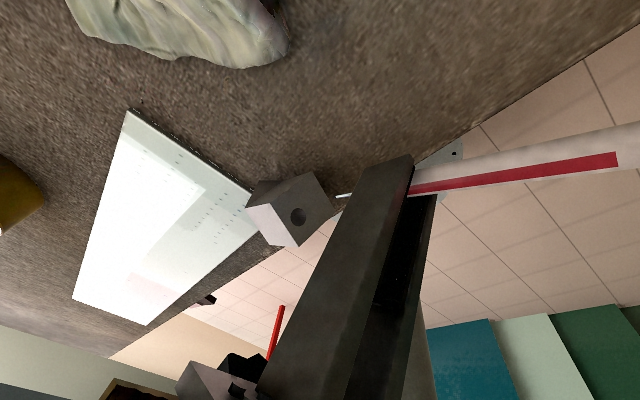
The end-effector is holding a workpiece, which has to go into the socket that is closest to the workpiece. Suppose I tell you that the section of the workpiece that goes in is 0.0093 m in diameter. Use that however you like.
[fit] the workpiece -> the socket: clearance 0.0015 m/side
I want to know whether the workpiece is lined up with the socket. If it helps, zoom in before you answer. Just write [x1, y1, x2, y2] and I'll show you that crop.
[270, 150, 370, 250]
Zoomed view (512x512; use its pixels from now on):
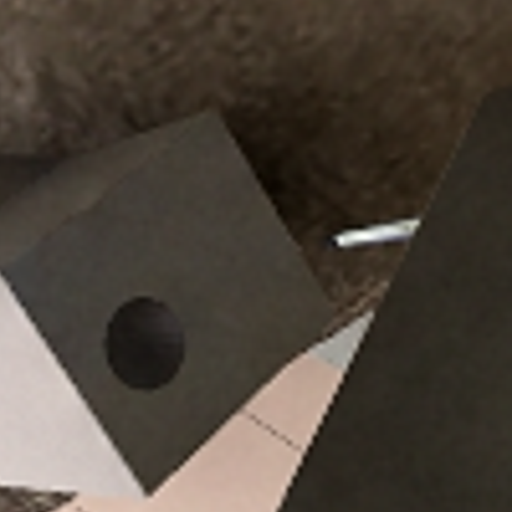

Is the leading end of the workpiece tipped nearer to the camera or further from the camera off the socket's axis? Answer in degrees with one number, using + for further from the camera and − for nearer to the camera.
0

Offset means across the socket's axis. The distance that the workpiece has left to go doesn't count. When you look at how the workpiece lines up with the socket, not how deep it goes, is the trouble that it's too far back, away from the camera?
Yes

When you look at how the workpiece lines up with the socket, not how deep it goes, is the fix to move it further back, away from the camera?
No

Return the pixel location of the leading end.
(324, 243)

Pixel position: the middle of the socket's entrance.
(145, 344)

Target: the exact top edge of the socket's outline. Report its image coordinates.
(139, 297)

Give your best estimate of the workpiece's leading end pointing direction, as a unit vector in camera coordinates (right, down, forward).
[-0.59, 0.10, 0.80]

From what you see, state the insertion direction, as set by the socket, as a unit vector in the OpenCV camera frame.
[-0.59, 0.10, 0.80]

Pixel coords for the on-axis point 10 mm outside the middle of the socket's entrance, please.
(187, 340)

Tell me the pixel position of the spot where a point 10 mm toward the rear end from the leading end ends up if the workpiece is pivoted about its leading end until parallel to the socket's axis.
(384, 232)

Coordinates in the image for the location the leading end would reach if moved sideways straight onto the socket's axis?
(308, 329)

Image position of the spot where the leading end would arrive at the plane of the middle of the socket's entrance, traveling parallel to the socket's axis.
(161, 271)

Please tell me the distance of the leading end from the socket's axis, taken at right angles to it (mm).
10.1
